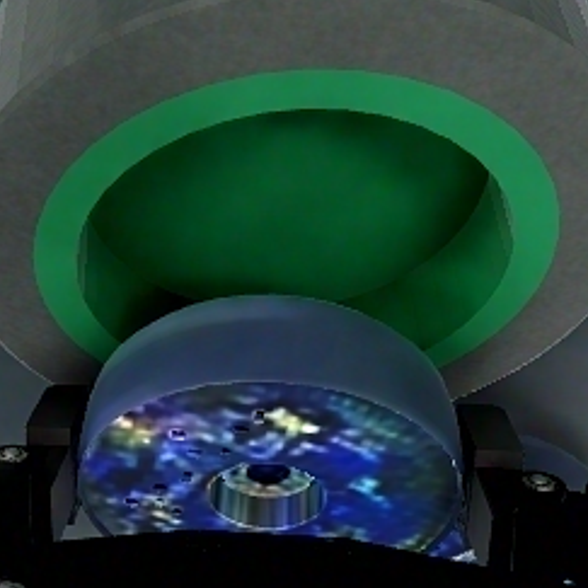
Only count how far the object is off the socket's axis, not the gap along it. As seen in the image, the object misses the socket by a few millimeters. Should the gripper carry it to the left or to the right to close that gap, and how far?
To the right, 5.6 mm

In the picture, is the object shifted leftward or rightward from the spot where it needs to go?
It's shifted leftward.

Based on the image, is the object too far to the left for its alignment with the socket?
Yes

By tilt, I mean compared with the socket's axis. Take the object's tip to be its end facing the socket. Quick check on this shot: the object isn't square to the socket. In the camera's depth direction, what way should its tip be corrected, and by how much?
Toward the camera, 7.4°

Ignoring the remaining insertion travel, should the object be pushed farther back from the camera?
No.

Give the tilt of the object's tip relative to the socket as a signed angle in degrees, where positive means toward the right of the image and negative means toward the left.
+4.3°

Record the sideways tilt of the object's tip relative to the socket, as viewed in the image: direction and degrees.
Right, 4.3°

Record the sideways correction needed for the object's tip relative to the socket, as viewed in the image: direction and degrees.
Left, 4.3°
